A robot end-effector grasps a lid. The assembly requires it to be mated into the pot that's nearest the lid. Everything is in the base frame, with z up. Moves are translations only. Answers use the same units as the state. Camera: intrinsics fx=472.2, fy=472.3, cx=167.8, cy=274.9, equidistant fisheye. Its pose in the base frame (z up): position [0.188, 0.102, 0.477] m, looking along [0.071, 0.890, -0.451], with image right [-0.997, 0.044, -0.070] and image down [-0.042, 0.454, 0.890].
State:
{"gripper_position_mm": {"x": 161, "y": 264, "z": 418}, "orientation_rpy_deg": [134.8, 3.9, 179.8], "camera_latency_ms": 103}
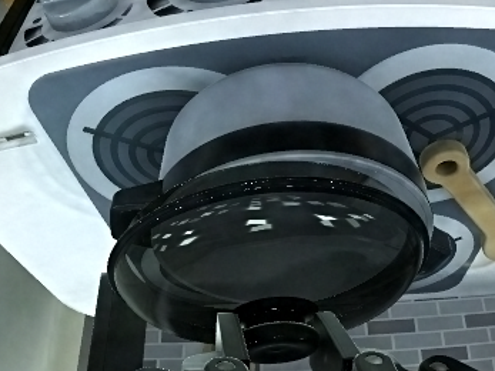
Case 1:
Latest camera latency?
103 ms
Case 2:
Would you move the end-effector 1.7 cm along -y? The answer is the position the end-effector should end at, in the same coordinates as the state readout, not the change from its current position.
{"x": 161, "y": 247, "z": 418}
